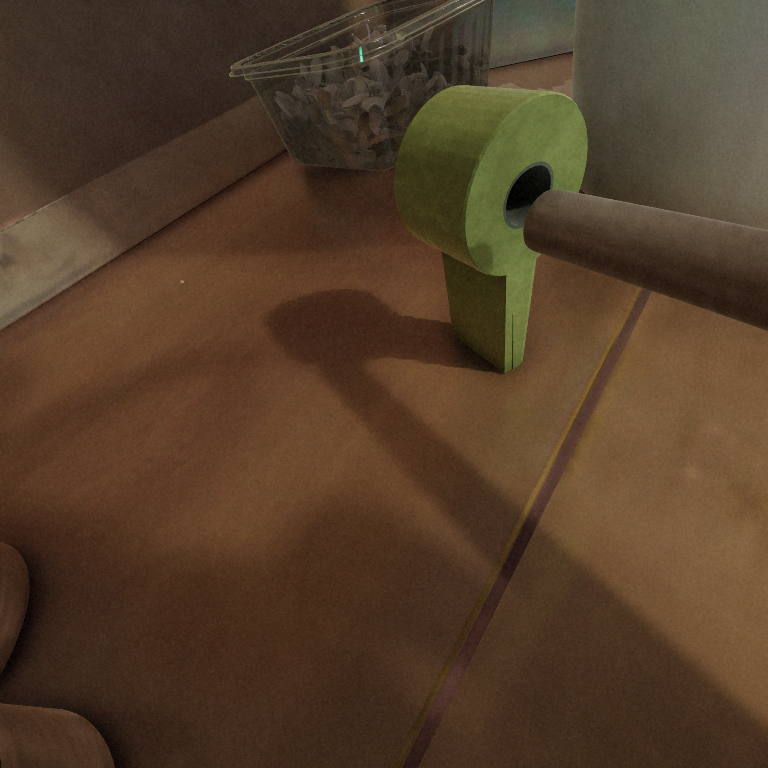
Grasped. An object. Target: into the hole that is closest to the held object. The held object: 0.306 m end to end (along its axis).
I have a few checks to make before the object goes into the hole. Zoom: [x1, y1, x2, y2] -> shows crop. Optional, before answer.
[400, 10, 720, 330]
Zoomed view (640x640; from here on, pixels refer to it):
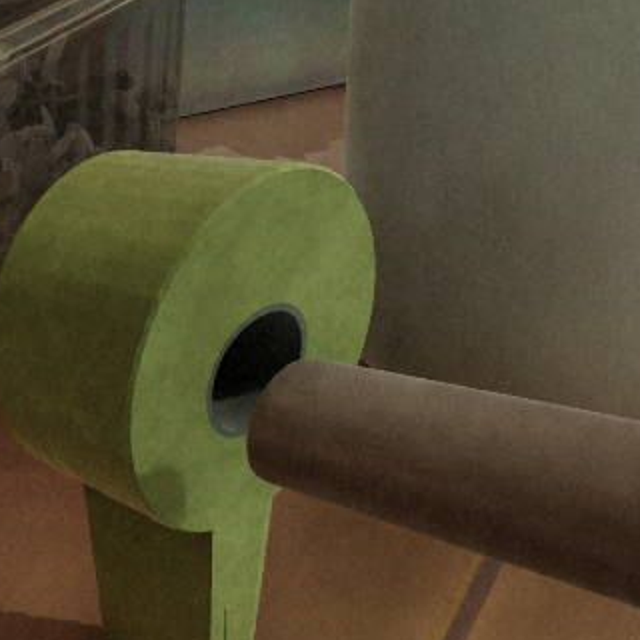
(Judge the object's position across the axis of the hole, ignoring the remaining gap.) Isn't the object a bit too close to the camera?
Yes
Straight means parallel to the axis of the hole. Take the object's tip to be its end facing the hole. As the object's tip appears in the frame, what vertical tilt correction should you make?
Tip tilted up
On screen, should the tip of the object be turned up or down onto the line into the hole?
up
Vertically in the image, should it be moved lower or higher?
Higher
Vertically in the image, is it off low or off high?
Low
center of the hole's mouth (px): (257, 372)
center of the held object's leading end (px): (272, 417)
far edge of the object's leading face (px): (300, 425)
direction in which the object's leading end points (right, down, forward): [-0.58, -0.50, 0.65]
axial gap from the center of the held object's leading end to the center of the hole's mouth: 10.4 mm
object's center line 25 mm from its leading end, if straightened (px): (523, 504)
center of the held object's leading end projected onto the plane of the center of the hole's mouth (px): (196, 390)
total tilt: 4°
